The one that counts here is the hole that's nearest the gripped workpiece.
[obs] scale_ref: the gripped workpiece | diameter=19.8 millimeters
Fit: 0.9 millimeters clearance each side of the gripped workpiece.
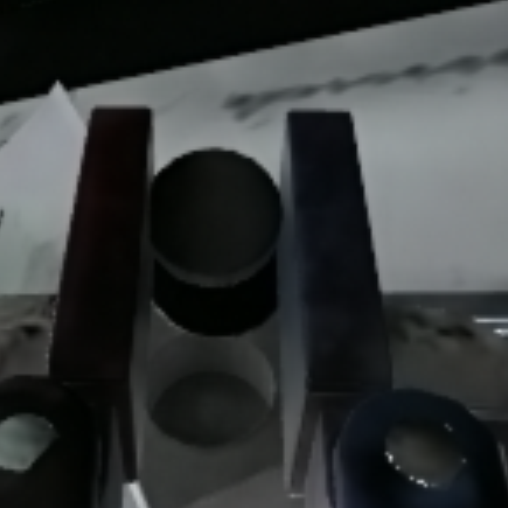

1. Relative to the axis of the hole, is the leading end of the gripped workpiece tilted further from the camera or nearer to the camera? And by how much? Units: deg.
Further, 19°

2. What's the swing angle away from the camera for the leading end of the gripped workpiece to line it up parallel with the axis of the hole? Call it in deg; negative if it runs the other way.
-19

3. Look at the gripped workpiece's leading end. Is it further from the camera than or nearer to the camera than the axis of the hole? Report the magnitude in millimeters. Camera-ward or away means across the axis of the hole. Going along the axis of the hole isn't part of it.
Further, 2.7 mm
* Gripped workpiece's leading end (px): (216, 271)
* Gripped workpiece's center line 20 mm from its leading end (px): (212, 214)
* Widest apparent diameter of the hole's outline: 133 px
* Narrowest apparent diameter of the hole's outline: 118 px
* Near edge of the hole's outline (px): (211, 448)
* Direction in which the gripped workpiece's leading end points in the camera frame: [0.12, 0.39, 0.91]
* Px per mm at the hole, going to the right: 6.2
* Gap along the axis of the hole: 26.2 mm
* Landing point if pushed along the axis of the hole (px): (222, 369)
